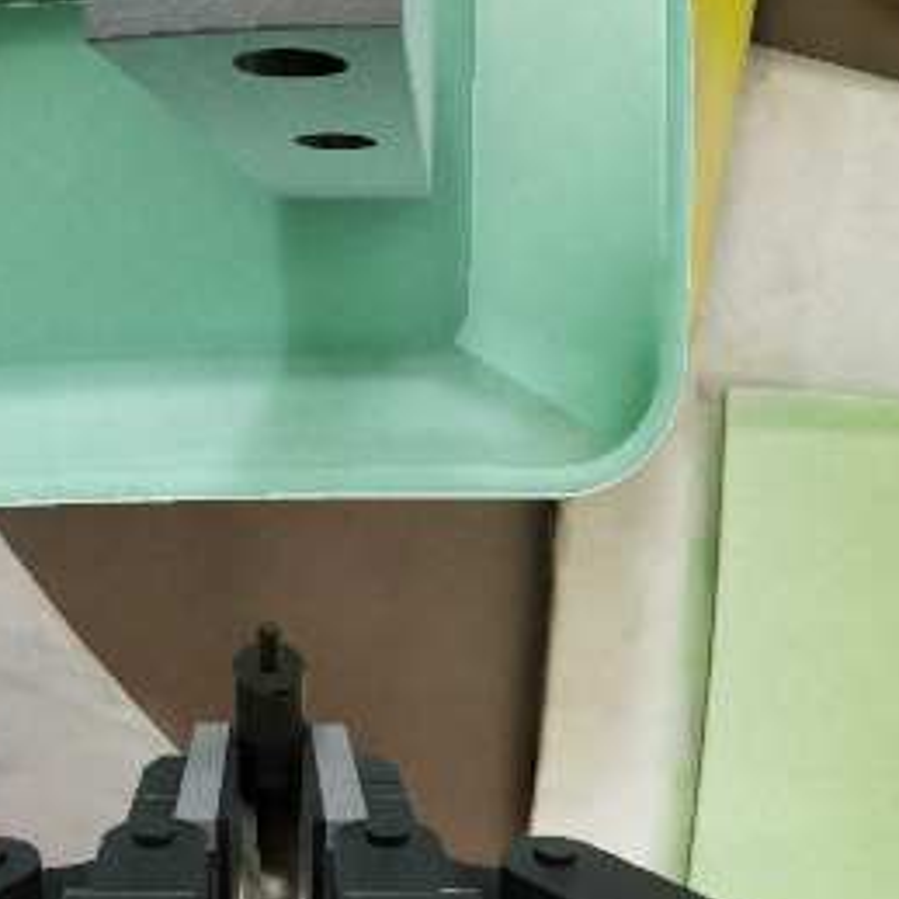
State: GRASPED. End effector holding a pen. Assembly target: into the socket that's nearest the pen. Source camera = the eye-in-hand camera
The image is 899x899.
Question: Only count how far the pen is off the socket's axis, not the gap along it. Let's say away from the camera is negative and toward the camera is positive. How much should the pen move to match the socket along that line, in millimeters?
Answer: +4.4 mm
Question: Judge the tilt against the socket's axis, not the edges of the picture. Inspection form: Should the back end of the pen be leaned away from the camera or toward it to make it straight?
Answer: The back end should be leaned 27° toward the camera.
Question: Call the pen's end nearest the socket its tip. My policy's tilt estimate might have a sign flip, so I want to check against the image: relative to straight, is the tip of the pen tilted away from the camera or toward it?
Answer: The tip is tilted toward the camera.
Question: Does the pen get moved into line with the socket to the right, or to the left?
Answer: right
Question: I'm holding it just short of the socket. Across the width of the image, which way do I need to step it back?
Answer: To the right.
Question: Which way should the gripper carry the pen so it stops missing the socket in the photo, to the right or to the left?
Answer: It should carry it to the right.
